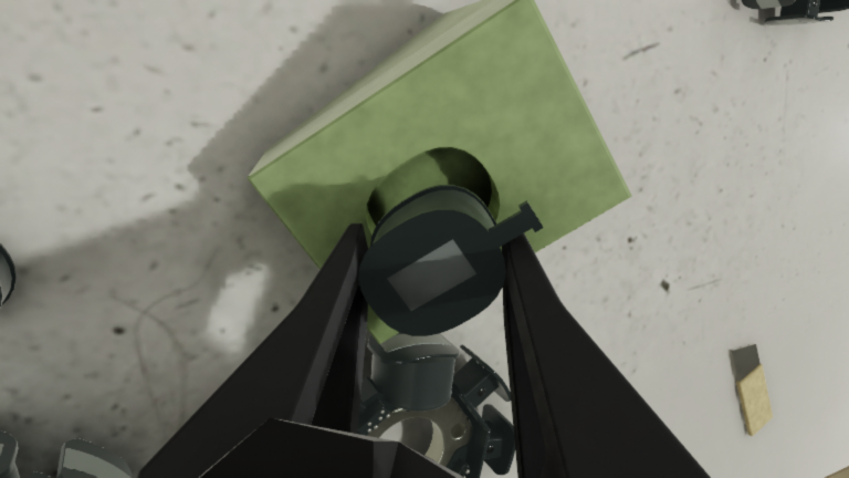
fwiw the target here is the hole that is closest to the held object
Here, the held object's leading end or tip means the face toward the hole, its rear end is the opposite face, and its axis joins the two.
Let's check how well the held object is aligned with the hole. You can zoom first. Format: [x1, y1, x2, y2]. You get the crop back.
[280, 80, 560, 360]
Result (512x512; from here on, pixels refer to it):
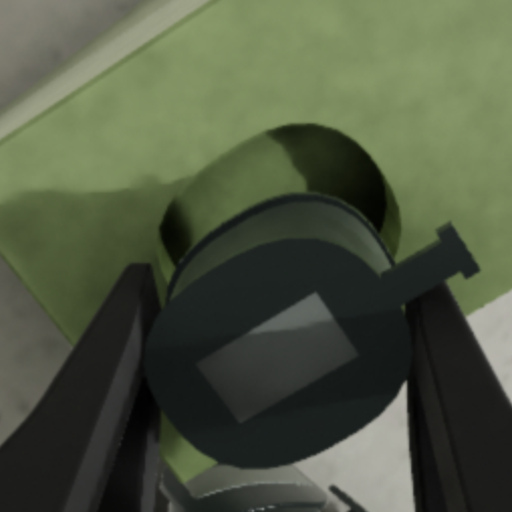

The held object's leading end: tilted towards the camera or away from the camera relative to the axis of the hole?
away

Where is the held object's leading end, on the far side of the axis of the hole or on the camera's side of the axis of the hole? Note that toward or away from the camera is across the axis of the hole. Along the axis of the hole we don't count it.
far side

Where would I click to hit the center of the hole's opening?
(279, 239)

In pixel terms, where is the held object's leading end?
(283, 298)

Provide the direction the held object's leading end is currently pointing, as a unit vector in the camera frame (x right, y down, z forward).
[0.06, -0.36, 0.93]

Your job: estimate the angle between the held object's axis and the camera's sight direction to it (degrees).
21.9 deg

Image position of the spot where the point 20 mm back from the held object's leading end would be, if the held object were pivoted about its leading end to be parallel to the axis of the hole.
(298, 361)

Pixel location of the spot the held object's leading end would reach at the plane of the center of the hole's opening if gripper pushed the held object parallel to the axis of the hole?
(275, 266)
